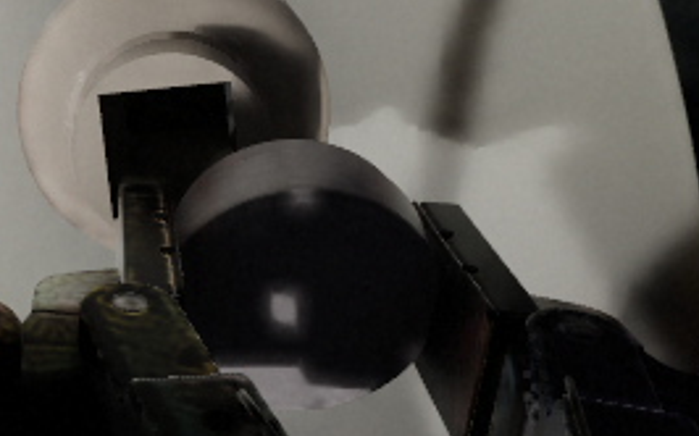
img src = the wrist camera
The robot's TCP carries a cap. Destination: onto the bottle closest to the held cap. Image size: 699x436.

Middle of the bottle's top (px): [170, 152]
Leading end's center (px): [287, 241]
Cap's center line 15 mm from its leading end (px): [298, 301]
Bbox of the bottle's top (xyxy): [71, 53, 271, 246]
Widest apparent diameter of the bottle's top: 201 px
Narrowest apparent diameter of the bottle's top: 191 px
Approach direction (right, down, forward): [0.09, -0.26, 0.96]
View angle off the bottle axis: 16 degrees
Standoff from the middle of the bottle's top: 7 mm
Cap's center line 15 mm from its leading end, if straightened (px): [297, 278]
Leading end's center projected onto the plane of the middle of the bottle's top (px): [283, 226]
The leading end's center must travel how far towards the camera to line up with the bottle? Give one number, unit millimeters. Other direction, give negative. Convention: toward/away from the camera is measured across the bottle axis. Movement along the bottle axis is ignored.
15
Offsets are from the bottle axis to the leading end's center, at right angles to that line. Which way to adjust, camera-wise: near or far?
Near.
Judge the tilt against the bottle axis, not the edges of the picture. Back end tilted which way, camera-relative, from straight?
Away from the camera.
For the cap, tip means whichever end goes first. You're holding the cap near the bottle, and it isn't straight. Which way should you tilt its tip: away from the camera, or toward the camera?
away
